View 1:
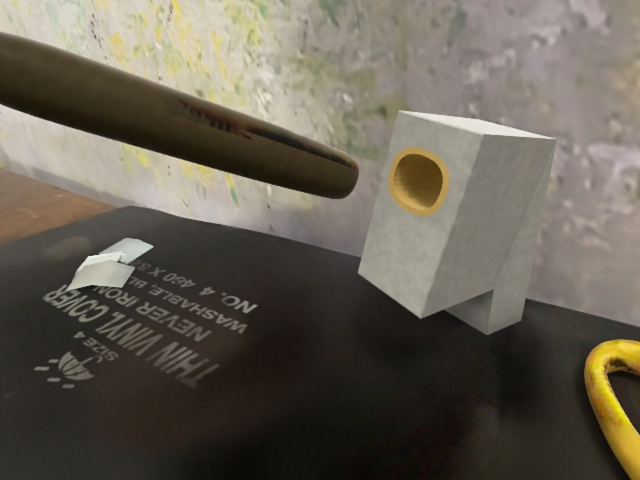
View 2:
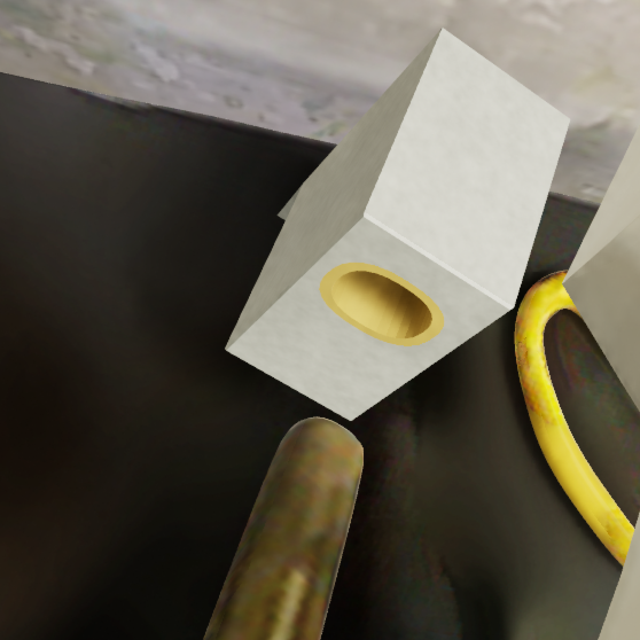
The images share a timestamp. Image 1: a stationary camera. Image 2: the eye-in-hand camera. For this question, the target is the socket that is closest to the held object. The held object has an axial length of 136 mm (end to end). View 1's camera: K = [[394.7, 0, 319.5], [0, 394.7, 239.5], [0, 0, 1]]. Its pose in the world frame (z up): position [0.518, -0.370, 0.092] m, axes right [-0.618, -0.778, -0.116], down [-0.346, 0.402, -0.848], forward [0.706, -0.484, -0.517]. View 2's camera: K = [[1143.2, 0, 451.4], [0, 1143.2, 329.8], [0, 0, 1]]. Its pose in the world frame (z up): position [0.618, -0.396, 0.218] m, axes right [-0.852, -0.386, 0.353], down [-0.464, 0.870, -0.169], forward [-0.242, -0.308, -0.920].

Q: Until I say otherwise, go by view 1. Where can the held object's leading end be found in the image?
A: (345, 177)
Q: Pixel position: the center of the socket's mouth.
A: (416, 181)
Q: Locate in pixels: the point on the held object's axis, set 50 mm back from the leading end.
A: (121, 105)
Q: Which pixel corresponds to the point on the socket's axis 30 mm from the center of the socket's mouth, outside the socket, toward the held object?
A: (336, 186)
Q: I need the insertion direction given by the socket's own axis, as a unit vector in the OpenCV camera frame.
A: [0.78, -0.13, 0.62]
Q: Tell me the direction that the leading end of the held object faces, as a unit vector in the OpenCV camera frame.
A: [0.73, 0.11, 0.68]
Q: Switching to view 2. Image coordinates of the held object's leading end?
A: (326, 438)
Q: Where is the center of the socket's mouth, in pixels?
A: (381, 305)
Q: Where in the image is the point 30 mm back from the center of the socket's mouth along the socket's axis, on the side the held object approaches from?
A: (320, 464)
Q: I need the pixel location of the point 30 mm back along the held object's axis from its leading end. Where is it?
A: (272, 608)
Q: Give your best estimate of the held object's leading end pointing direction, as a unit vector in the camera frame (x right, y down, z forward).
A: [0.15, -0.64, 0.75]
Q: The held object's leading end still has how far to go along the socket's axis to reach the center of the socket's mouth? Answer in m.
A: 0.0267 m
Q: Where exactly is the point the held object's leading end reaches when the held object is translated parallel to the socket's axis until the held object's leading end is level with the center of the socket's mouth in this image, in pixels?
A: (381, 298)
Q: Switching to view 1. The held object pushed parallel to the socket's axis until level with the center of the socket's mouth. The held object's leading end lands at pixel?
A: (415, 174)
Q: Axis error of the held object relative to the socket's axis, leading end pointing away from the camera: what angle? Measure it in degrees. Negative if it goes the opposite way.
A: 4
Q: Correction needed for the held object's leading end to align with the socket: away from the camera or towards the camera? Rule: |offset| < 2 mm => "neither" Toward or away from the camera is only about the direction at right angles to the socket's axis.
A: neither
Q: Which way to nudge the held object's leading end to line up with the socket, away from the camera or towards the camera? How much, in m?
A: Towards, 0.0004 m
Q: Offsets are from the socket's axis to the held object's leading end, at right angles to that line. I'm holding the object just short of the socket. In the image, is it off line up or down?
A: up
